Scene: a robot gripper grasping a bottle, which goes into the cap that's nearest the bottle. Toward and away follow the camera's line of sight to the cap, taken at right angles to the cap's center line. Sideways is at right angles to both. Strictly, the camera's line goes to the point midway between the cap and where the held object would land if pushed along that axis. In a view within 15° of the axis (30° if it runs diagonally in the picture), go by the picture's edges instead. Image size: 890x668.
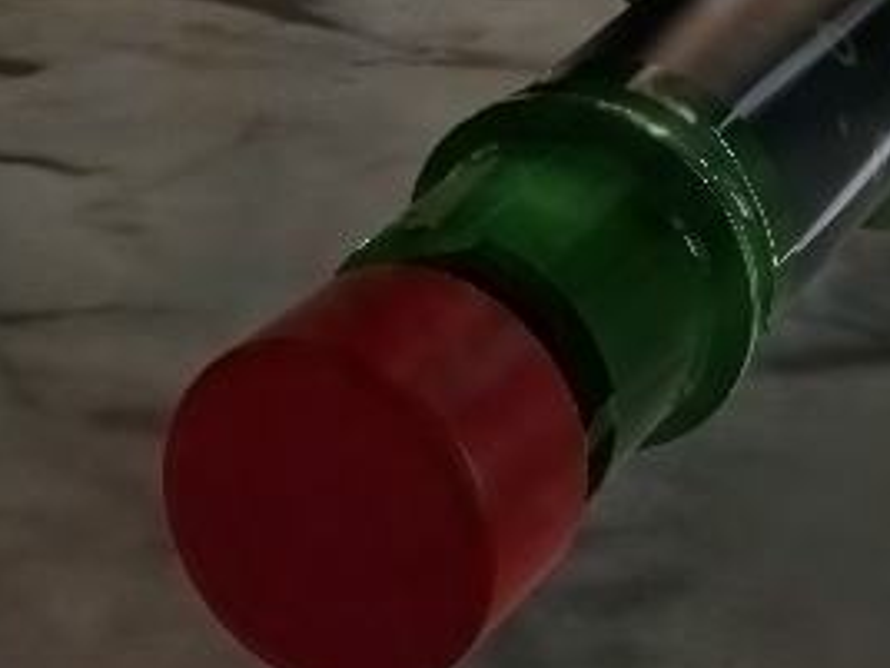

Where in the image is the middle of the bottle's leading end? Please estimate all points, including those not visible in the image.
[461, 383]
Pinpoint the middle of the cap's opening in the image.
[424, 434]
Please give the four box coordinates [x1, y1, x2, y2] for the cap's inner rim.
[275, 270, 582, 596]
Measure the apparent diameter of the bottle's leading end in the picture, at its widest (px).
343
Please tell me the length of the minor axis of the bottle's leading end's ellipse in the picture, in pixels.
261
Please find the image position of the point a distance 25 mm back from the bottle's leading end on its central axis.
[619, 233]
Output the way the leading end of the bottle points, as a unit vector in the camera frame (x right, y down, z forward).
[-0.49, 0.29, -0.82]
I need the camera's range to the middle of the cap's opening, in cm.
17.5 cm
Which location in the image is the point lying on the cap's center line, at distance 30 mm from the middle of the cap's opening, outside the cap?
[612, 275]
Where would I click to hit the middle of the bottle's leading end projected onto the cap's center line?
[452, 411]
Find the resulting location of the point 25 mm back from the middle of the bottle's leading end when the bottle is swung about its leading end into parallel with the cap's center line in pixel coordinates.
[615, 255]
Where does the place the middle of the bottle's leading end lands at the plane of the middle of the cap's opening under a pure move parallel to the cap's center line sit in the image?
[433, 407]
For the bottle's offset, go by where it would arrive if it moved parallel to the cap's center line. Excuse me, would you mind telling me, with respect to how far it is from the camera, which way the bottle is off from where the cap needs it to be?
Too near the camera
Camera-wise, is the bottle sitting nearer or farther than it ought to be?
nearer
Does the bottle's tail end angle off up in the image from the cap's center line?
Yes
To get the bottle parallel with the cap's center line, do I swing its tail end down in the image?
Yes
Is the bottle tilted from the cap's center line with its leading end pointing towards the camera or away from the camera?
Away
